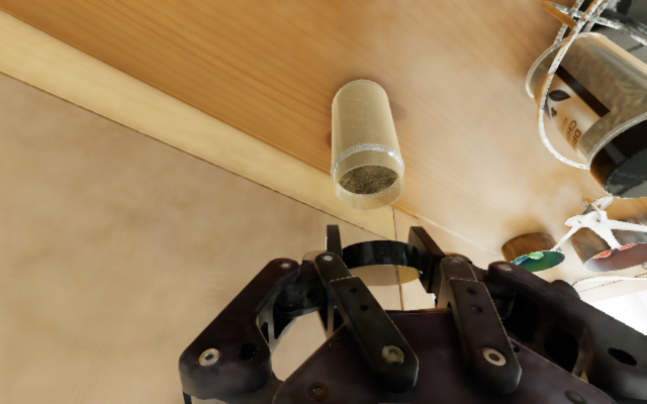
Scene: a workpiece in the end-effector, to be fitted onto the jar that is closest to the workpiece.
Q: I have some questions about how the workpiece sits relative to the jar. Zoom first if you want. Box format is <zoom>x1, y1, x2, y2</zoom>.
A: <zoom>210, 90, 430, 310</zoom>
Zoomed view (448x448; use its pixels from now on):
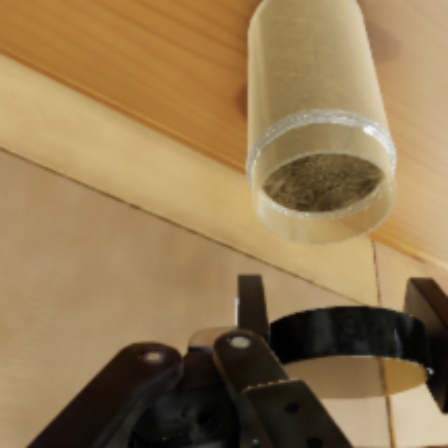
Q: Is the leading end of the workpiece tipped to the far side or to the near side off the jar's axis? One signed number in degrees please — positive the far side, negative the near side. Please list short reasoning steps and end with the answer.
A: If it were straight, the workpiece would be seen about 61° from end-on
It's seen about 71° from end-on
Its rear end leans 71 - 61 = 10° to the far side, so its leading end points to the near side
So: -10
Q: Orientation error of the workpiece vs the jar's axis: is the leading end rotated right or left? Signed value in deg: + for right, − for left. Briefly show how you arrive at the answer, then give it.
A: Leading end at (341, 336)
10 mm back along its center line: (344, 371)
If it were straight, that would be at (345, 369)
The difference has a component of 0.9 px left
At about 3.8 px/mm, that's 0.9 / 3.8 = 0.2 mm
Its rear end leans asin(0.2 / 10) = 1° that way, so its leading end points right
So: 1
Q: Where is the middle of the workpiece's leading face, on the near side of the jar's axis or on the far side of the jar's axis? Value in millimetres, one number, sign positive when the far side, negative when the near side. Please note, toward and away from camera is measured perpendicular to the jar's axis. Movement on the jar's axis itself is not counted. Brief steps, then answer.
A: Leading end at (341, 336), jar at (323, 202)
Gap along the axis ≈ 30.2 mm
Pushed straight on, it lands at (331, 250)
Its miss has a component of 48.2 px to the far side
Scale that way ≈ 2.13 px/mm
Offset = 48.2 / 2.13 = 22.6 mm
So: 22.6
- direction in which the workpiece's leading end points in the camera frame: [0.02, -0.86, 0.50]
